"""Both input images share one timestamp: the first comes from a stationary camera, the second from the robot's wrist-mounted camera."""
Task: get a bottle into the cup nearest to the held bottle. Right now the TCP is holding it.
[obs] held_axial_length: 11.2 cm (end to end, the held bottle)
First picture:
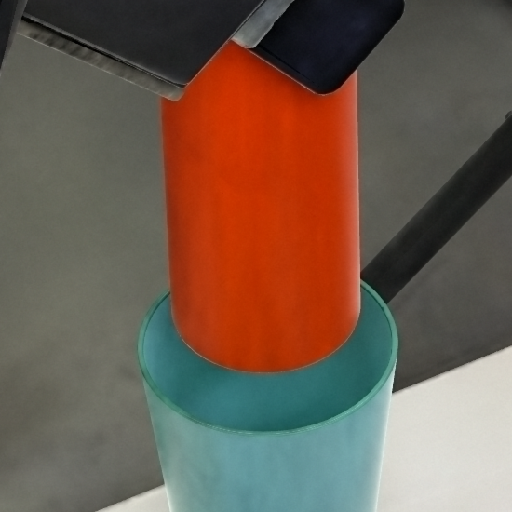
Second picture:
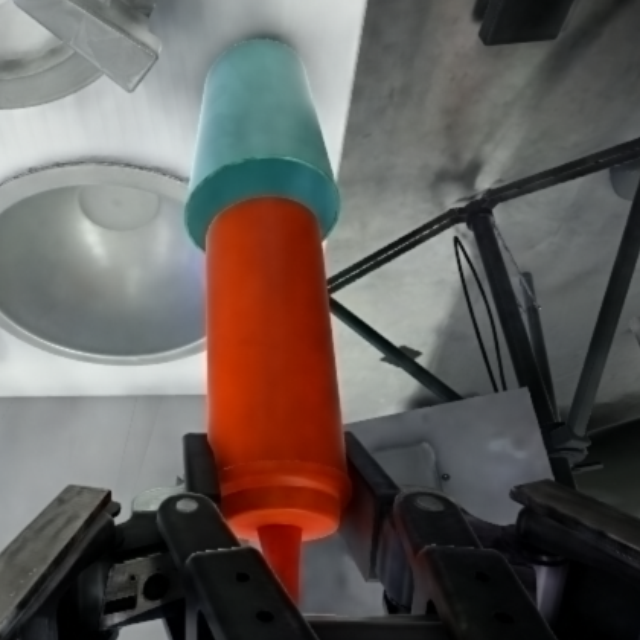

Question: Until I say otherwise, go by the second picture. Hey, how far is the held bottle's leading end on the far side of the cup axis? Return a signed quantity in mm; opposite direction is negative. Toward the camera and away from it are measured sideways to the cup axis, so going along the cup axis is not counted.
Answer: 0.1
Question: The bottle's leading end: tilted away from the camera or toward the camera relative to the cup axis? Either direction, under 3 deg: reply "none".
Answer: none
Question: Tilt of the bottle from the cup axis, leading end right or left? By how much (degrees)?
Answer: left, 0.6 deg
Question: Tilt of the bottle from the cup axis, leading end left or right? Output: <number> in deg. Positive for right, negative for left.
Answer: -0.6
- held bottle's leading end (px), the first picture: [266, 310]
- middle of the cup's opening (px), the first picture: [267, 341]
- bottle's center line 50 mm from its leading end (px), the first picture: [258, 102]
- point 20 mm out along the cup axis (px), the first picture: [264, 263]
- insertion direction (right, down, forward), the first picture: [0.06, 0.72, 0.69]
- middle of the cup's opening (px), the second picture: [260, 217]
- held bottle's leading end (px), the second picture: [261, 236]
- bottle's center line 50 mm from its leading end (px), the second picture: [270, 373]
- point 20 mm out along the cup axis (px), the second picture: [262, 266]
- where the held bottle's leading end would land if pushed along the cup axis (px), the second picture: [261, 218]
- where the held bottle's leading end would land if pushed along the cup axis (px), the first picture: [267, 340]
